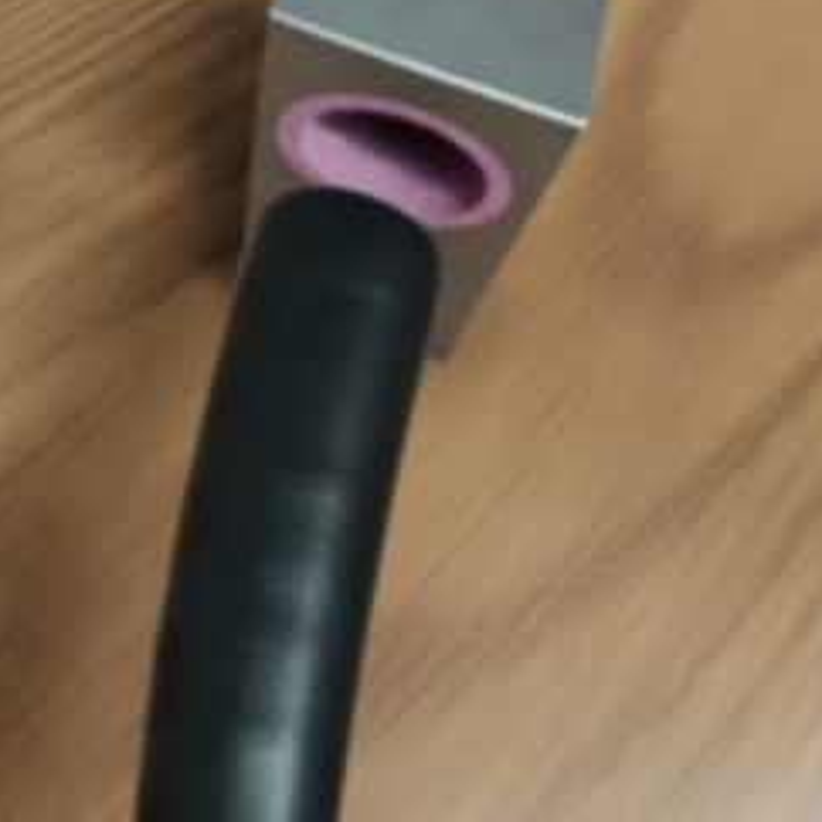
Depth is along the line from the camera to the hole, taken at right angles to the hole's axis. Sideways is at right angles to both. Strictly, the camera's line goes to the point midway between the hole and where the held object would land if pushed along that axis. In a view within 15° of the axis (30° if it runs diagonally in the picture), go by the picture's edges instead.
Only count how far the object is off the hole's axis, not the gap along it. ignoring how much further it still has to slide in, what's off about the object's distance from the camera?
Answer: it's too close

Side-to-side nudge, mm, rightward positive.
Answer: 2 mm
